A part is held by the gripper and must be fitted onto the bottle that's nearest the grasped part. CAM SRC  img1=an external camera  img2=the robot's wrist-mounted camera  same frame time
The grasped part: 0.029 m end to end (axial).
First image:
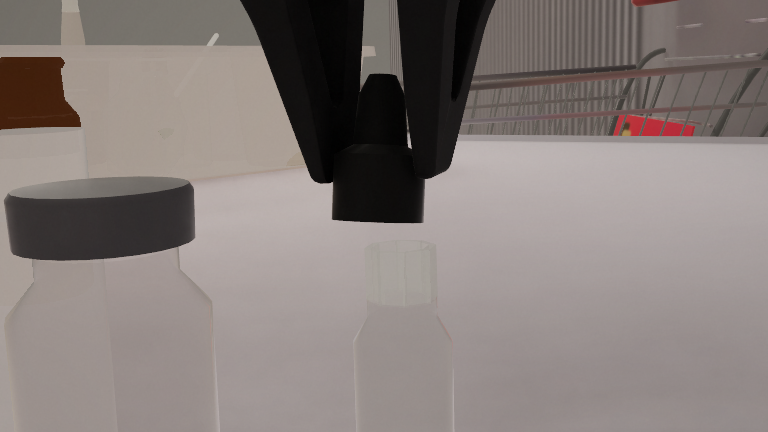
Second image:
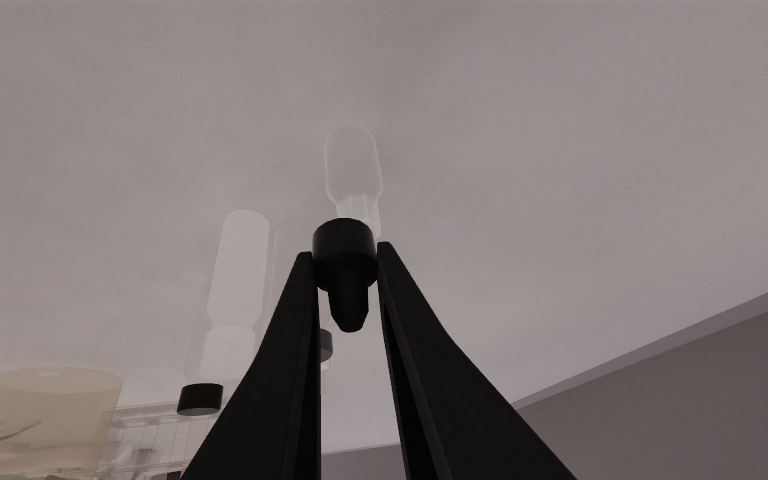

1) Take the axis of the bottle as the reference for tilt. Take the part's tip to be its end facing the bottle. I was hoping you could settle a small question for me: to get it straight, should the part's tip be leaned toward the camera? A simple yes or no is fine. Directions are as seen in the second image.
Yes

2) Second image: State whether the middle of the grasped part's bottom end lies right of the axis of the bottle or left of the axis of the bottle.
Left

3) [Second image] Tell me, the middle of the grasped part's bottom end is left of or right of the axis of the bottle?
Left

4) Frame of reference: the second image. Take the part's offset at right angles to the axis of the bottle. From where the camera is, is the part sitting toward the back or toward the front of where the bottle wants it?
front
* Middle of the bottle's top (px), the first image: [399, 245]
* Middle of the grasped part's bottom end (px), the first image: [377, 221]
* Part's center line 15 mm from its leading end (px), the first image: [379, 146]
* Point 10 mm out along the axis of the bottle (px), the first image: [398, 195]
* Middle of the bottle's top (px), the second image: [359, 232]
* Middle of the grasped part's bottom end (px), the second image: [343, 240]
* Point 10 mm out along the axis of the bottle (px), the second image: [362, 259]
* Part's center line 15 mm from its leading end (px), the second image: [346, 280]
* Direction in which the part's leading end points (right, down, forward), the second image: [-0.14, -0.70, 0.70]
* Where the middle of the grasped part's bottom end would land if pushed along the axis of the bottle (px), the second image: [342, 229]
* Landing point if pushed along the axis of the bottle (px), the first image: [378, 242]

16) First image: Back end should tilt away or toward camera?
toward

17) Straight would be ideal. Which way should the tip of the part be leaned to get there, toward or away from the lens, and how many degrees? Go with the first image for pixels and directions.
Away from the lens, 8°

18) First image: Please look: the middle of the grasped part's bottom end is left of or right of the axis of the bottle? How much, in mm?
4.3 mm left

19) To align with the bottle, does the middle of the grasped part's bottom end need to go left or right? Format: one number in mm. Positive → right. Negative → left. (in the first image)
4.3
